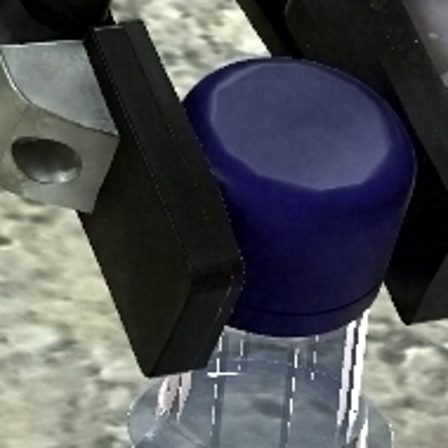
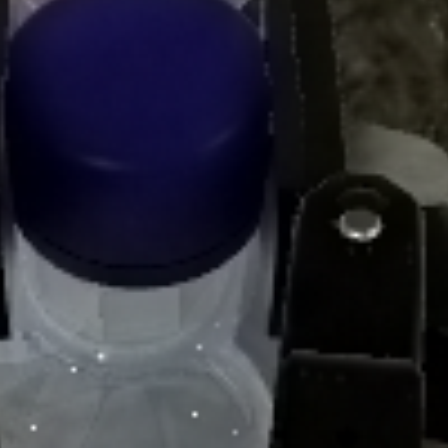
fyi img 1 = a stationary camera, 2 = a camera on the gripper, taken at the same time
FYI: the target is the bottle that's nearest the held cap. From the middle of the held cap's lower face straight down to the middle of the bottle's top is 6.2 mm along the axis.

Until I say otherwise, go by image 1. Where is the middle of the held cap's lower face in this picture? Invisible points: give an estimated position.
(264, 252)
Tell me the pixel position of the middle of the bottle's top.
(274, 297)
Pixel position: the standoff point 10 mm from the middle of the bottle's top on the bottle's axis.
(282, 224)
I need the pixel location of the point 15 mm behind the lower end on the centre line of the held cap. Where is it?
(291, 161)
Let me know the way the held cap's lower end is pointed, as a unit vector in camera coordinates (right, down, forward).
[-0.21, 0.74, 0.64]
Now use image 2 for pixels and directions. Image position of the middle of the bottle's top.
(123, 201)
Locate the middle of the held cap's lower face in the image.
(138, 184)
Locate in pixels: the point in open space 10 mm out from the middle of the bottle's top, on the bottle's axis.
(122, 166)
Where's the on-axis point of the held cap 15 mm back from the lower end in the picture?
(136, 94)
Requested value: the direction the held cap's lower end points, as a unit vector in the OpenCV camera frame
[0.01, 0.64, 0.77]
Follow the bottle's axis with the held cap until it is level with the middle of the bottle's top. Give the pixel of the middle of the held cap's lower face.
(139, 205)
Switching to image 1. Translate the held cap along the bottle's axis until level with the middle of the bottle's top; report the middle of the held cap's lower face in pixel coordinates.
(259, 297)
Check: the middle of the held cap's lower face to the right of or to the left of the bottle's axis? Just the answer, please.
Left
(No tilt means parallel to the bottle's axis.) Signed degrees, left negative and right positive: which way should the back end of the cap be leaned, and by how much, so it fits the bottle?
-8°
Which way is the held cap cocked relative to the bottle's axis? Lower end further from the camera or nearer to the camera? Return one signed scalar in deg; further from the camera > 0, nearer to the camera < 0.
14
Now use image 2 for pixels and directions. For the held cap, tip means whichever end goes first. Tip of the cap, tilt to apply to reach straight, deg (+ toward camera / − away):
-16°
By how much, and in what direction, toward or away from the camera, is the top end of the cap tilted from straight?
16° away from the camera
